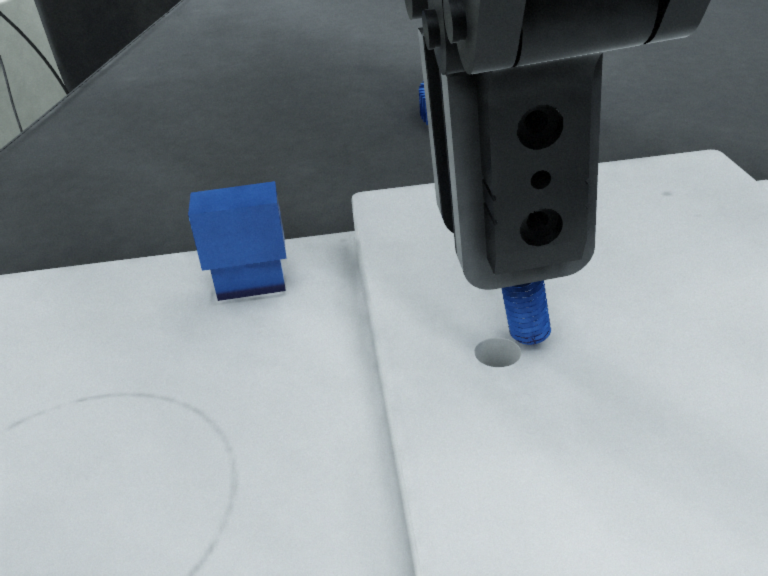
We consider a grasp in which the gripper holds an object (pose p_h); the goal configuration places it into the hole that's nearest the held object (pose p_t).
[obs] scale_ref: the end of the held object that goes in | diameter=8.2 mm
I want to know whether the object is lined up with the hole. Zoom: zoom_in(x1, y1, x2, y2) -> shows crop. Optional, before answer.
zoom_in(430, 190, 630, 390)
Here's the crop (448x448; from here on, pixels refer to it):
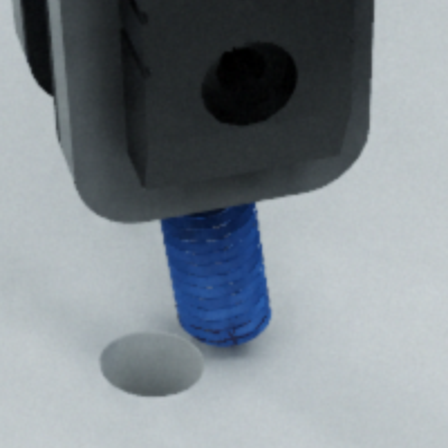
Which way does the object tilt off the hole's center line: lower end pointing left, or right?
Right
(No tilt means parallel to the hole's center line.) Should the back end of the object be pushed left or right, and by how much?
Right, 9°
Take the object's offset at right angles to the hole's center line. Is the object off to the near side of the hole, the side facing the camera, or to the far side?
far
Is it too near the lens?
No
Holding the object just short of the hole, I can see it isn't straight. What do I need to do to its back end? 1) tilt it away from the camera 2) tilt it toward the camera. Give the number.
1
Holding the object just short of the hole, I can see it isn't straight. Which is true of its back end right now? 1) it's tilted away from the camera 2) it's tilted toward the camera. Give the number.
2
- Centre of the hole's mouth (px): (151, 361)
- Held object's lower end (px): (224, 316)
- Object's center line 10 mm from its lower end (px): (209, 232)
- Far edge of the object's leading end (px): (224, 285)
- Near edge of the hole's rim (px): (149, 395)
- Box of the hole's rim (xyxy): [100, 330, 203, 395]
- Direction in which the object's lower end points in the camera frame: [0.25, 0.75, 0.61]
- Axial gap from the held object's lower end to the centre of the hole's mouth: 1.7 mm
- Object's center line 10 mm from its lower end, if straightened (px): (229, 224)
